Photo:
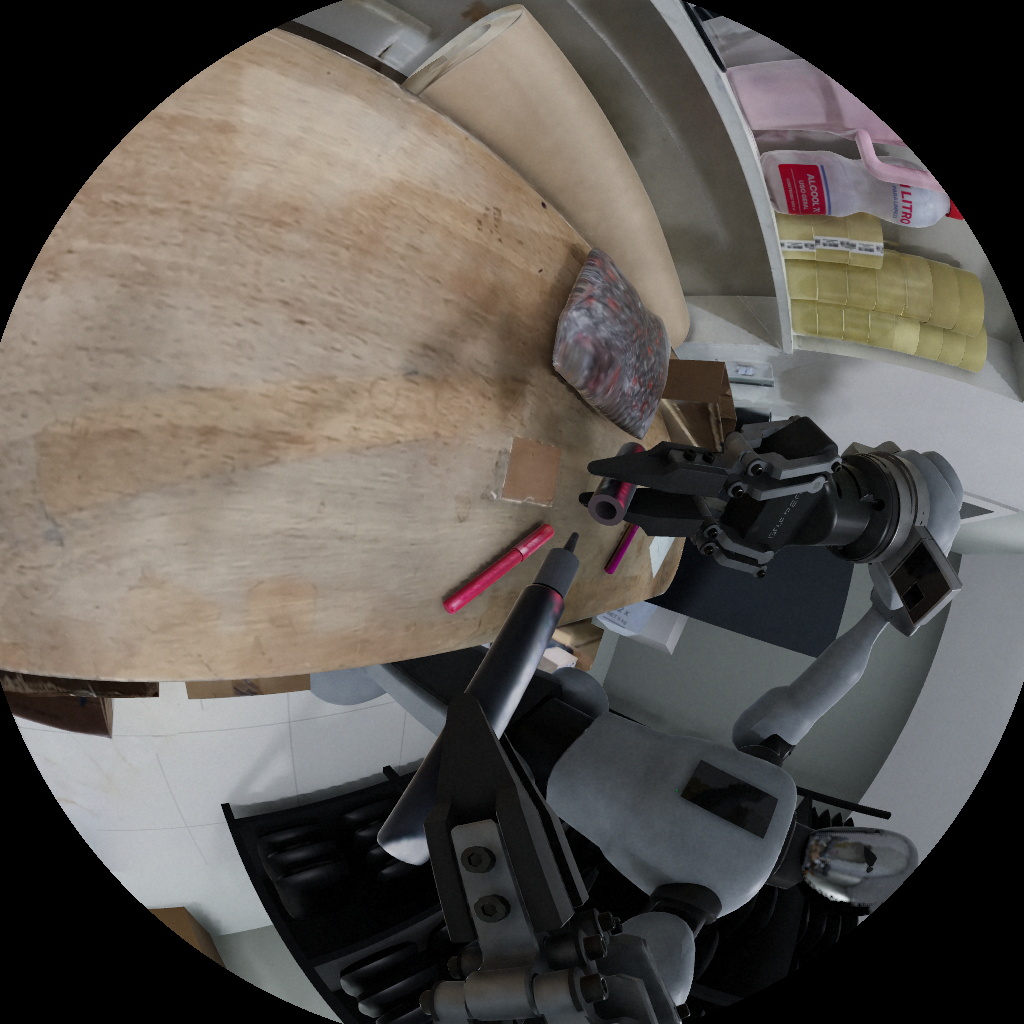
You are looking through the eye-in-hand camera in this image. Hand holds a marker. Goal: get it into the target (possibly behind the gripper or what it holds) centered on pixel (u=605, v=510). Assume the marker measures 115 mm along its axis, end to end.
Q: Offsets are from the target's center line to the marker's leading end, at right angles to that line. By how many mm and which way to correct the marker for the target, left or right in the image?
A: 5.6 mm right
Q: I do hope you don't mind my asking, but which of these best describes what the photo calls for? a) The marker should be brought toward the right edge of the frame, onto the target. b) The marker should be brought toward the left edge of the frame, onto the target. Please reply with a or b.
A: a
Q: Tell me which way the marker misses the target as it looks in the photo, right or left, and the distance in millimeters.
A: Left, 5.6 millimeters
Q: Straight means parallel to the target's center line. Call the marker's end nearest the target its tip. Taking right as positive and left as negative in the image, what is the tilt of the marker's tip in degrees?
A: -4°
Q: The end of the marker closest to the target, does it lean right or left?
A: It leans left.
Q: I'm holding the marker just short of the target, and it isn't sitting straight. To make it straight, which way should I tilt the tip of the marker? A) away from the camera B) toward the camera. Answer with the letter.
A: A
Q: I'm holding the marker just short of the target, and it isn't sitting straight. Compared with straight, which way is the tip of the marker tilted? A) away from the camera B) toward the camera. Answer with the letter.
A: B
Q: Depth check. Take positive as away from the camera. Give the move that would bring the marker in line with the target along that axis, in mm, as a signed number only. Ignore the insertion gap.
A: +1.0
